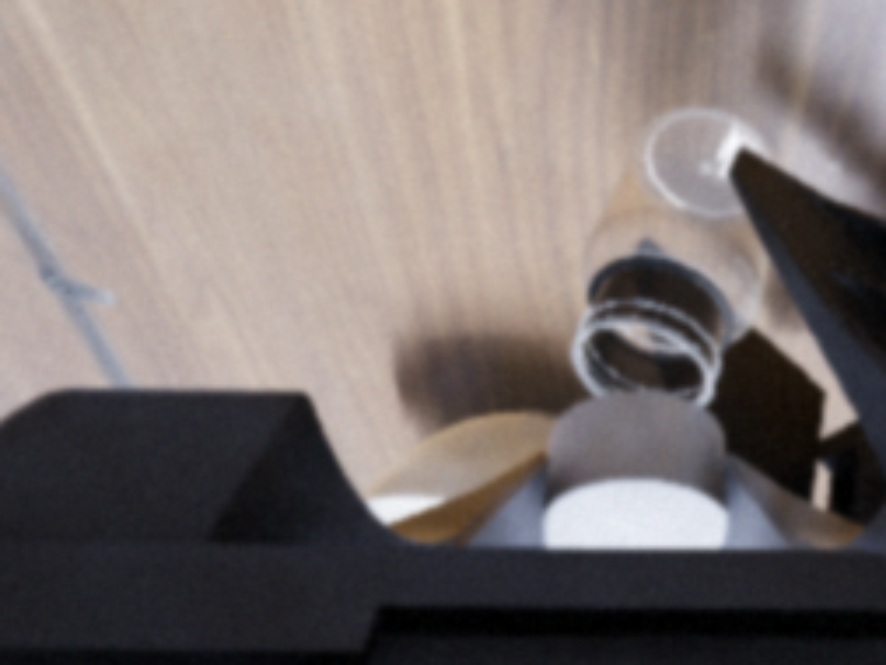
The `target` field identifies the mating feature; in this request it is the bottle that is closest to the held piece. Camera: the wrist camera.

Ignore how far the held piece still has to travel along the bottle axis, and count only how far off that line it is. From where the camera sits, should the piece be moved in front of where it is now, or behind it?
in front

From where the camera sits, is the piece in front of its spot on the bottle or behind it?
behind

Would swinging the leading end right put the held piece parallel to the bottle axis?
Yes

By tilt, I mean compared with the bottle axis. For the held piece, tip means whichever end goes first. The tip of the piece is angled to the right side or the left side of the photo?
It is angled to the left side.
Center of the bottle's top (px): (640, 374)
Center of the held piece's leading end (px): (640, 441)
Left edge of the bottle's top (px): (570, 349)
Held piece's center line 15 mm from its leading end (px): (639, 515)
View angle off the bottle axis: 56 degrees
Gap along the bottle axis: 0.0110 m
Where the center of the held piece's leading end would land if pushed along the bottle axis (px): (653, 396)
